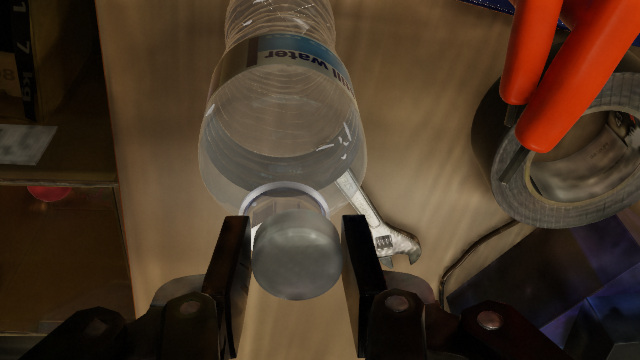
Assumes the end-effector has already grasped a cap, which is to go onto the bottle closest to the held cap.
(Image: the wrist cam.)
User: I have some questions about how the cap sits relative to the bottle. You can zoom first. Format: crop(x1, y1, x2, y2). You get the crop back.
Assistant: crop(210, 160, 400, 350)
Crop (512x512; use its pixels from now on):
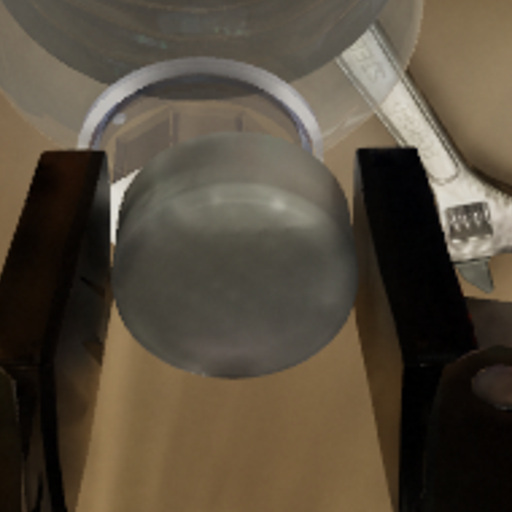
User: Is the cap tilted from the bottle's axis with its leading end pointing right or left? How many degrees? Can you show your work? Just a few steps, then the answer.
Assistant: Leading end at [234, 229]
10 mm back along its center line: [234, 289]
If it were straight, that would be at [235, 297]
The difference has a component of 1.6 px left
At about 9.47 px/mm, that's 1.6 / 9.47 = 0.2 mm
Its tail end leans asin(0.2 / 10) = 1° that way, so its leading end points right
So: Right, 1°
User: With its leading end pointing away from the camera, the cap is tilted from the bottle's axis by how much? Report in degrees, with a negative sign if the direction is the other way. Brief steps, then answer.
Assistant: Leading end at [234, 229]
10 mm back along its center line: [234, 289]
If it were straight, that would be at [235, 297]
The difference has a component of 7.5 px towards the camera
At about 6.35 px/mm, that's 7.5 / 6.35 = 1.2 mm
Its tail end leans asin(1.2 / 10) = 7° that way, so its leading end points away from the camera
So: +7
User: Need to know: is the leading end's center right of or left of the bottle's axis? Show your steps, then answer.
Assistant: Leading end at [234, 229], bottle at [197, 219]
Gap along the axis ≈ 3.4 mm
Pushed straight on, it lands at [234, 207]
Its miss has a component of 36.3 px right
Scale that way ≈ 8.8 px/mm
Offset = 36.3 / 8.8 = 4.1 mm
So: Right
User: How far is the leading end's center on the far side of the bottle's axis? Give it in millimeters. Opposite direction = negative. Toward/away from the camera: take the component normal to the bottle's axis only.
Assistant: -1.8
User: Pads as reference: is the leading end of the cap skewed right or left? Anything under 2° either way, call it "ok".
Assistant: ok
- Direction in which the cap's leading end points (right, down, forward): [-0.04, -0.53, 0.85]
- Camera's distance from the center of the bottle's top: 15.7 cm
